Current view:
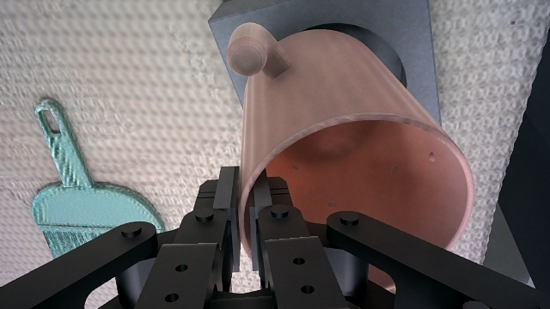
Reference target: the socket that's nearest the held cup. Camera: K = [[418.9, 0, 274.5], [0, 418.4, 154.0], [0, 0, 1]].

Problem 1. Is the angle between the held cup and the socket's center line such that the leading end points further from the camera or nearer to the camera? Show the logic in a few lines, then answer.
Leading end at [314, 99]
50 mm back along its center line: [331, 147]
If it were straight, that would be at [308, 154]
The difference has a component of 7.0 px nearer to the camera
At about 1.88 px/mm, that's 7.0 / 1.88 = 3.7 mm
Its rear end leans asin(3.7 / 50) = 4° that way, so its leading end points further from the camera
Answer: Further
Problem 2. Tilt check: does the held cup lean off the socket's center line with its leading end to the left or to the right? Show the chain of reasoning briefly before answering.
Leading end at [314, 99]
50 mm back along its center line: [331, 147]
If it were straight, that would be at [308, 154]
The difference has a component of 22.2 px to the right
At about 2.33 px/mm, that's 22.2 / 2.33 = 9.5 mm
Its rear end leans asin(9.5 / 50) = 11° that way, so its leading end points to the left
Answer: Left
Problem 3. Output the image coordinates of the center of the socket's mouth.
[333, 93]
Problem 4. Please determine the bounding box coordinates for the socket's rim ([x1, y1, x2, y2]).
[263, 23, 407, 150]
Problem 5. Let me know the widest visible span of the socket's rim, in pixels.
143
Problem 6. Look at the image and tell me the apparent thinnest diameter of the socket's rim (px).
127
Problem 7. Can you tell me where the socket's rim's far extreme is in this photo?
[328, 150]
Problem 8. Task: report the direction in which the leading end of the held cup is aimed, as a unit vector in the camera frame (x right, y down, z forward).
[-0.06, -0.53, 0.85]
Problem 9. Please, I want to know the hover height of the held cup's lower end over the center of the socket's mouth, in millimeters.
8.9
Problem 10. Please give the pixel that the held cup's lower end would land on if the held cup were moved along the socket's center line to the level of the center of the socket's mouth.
[315, 91]
